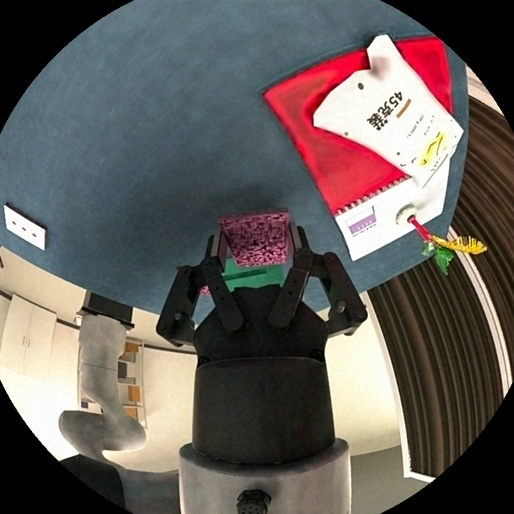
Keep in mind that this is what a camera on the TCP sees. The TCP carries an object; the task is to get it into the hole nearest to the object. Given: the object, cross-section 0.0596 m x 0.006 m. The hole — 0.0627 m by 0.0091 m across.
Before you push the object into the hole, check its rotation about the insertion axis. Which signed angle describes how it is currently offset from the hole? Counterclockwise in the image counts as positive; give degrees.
-6°
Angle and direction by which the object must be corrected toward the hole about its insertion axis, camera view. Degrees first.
6° counterclockwise
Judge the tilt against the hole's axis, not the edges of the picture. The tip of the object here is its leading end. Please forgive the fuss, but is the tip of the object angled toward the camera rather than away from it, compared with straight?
No
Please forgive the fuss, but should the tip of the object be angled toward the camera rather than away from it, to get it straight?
Yes
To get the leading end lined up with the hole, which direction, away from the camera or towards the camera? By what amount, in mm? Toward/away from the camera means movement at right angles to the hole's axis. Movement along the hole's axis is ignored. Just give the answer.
11.5 mm away
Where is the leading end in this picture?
(261, 263)
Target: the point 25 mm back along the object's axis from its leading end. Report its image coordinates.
(259, 252)
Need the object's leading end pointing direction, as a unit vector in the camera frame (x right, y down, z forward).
[0.10, 0.48, 0.87]
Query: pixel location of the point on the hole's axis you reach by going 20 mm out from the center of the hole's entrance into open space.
(241, 267)
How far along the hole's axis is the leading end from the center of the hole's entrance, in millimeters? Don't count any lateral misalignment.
Can't tell exactly at this size: roughly 20 to 48 mm. A closer look would help.
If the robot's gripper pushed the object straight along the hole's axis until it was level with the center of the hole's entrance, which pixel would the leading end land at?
(264, 277)
